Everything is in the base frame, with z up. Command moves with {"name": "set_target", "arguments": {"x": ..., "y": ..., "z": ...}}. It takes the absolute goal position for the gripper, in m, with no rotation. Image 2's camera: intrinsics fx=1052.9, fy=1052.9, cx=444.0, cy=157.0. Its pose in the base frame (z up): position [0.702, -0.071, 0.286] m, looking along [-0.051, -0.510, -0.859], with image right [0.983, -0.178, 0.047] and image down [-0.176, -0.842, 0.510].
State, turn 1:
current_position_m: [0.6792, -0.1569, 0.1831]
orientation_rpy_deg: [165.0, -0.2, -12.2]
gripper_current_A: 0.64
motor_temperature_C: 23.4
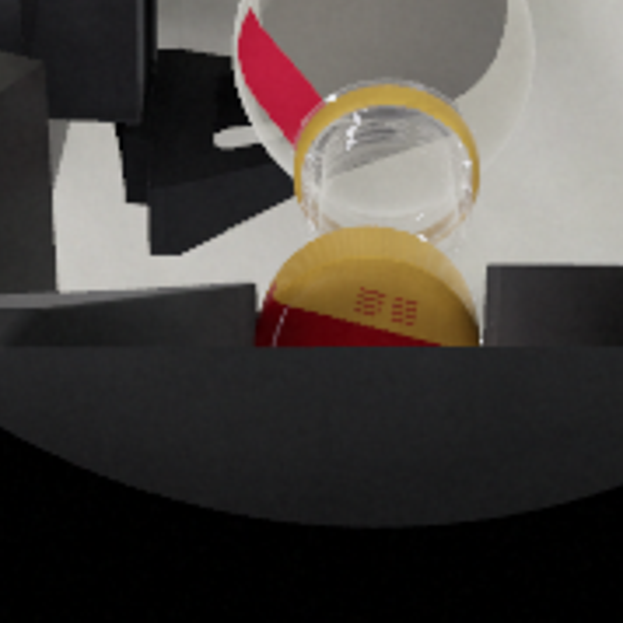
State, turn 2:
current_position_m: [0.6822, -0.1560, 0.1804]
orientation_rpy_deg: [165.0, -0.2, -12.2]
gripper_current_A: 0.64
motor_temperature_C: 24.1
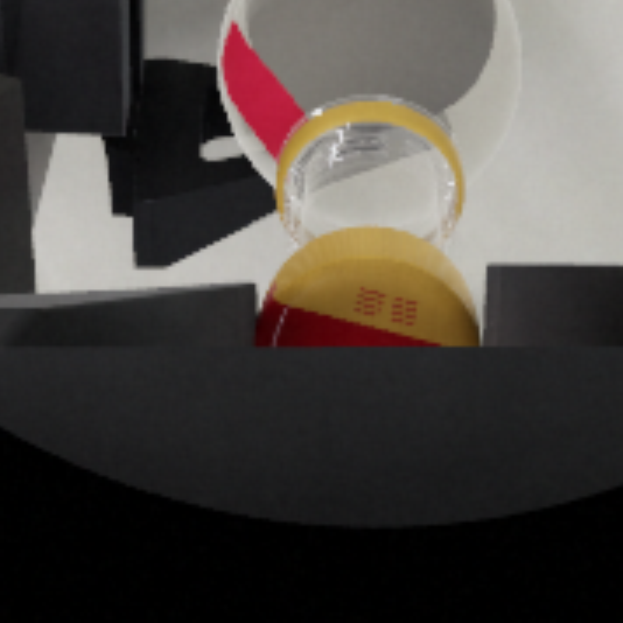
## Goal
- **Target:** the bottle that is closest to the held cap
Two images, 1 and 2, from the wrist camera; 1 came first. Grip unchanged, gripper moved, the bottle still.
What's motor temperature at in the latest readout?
24.1 C
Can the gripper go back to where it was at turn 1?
{"name": "set_target", "arguments": {"x": 0.6792, "y": -0.1569, "z": 0.1831}}
